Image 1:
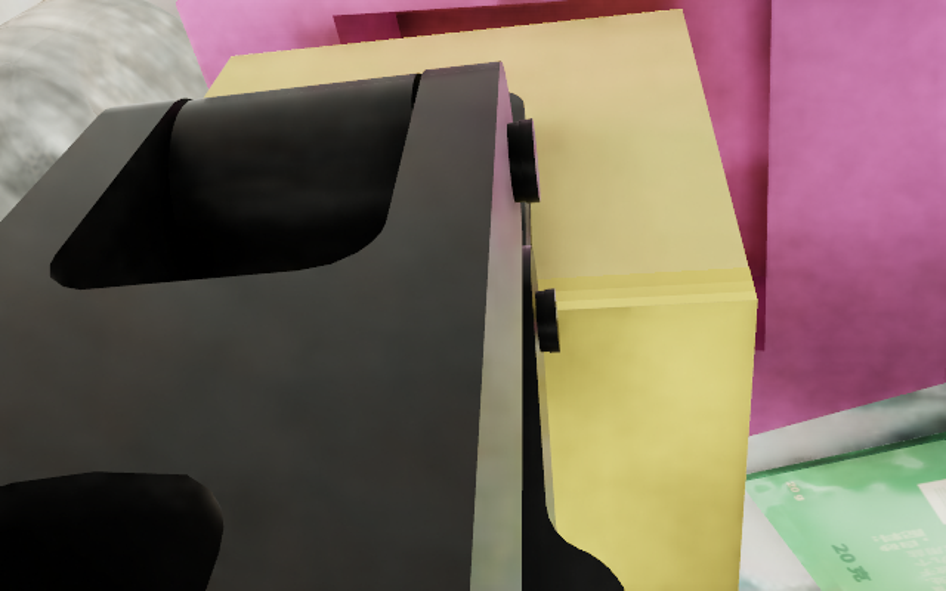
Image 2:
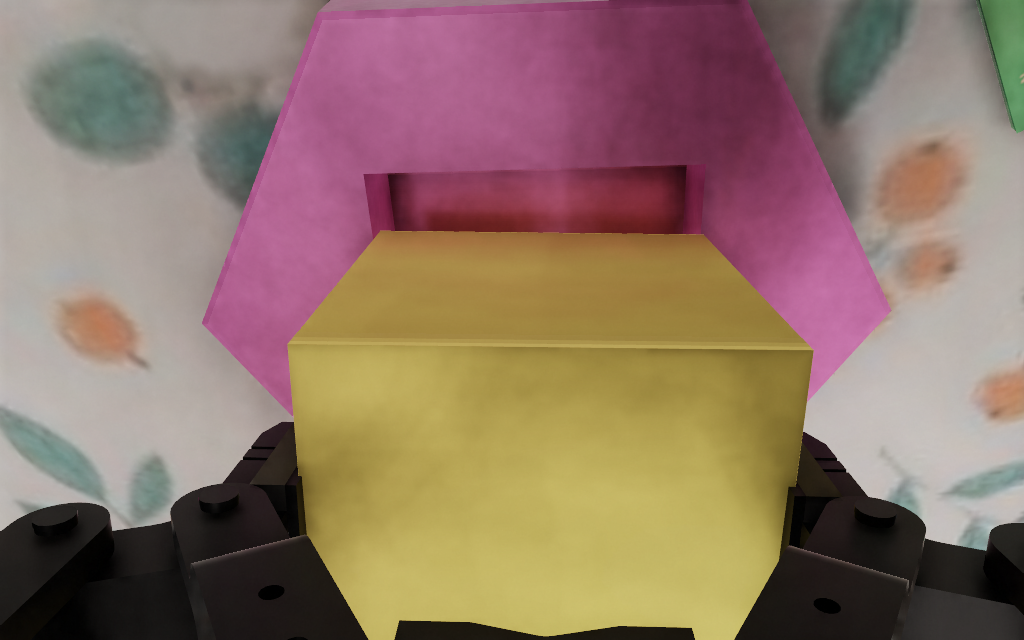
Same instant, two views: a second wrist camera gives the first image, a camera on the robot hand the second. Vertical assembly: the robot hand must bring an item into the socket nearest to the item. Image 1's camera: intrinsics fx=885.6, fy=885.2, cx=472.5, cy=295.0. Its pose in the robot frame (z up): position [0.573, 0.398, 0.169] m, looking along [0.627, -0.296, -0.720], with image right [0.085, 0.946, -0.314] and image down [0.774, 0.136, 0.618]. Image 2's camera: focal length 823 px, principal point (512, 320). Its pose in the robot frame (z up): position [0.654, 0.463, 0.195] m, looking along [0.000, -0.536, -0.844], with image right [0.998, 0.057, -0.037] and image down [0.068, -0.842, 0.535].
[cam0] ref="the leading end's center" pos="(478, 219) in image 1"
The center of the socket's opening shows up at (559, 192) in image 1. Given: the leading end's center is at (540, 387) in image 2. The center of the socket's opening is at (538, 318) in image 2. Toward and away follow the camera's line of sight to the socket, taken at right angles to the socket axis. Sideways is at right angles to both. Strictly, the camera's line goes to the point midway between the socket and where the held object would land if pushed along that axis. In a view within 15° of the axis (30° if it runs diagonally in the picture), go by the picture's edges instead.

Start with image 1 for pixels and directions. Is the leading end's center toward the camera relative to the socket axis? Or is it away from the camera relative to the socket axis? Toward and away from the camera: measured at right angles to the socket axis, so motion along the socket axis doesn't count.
away

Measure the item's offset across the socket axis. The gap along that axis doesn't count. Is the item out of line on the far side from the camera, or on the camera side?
On the far side from the camera, 6.6 mm.

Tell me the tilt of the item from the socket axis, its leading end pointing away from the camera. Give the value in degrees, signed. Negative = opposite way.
6

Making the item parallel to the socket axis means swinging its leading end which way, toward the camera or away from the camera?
toward

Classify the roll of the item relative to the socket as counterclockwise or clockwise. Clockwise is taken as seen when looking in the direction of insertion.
clockwise

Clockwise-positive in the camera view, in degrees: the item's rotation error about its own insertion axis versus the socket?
2°

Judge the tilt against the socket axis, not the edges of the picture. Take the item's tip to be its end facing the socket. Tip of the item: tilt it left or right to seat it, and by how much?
Right by 12°
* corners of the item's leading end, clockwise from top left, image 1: (231, 56), (682, 7), (681, 352), (333, 369)
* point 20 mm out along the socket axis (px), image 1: (530, 257)
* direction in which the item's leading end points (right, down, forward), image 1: [0.08, -0.63, 0.78]
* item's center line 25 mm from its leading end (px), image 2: (540, 437)
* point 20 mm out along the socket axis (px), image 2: (537, 370)
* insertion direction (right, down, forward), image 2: [0.04, -0.53, 0.84]
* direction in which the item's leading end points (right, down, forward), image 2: [0.03, -0.32, 0.95]
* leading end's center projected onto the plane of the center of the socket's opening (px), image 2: (540, 363)
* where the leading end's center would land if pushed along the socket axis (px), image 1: (493, 192)

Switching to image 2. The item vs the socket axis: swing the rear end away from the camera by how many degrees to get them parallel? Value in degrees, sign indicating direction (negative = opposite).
14

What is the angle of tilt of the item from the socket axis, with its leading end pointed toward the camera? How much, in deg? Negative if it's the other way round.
-14
